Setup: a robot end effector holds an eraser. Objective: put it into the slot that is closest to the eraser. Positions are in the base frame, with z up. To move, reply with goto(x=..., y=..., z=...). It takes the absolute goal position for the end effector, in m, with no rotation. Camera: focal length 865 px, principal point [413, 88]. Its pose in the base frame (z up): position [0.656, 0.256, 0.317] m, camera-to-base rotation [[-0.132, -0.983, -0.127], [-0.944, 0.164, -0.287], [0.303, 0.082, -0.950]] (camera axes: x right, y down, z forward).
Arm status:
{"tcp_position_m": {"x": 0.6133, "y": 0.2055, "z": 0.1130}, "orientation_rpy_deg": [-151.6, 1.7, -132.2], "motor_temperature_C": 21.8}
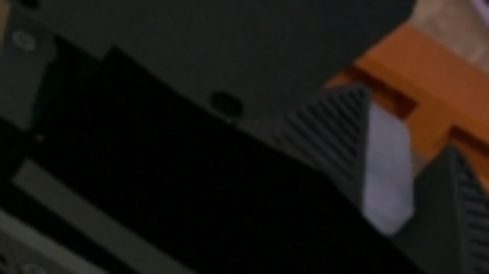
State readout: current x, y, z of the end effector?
{"x": 0.6133, "y": 0.2055, "z": 0.1130}
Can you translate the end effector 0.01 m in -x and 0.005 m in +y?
goto(x=0.6033, y=0.2105, z=0.1130)
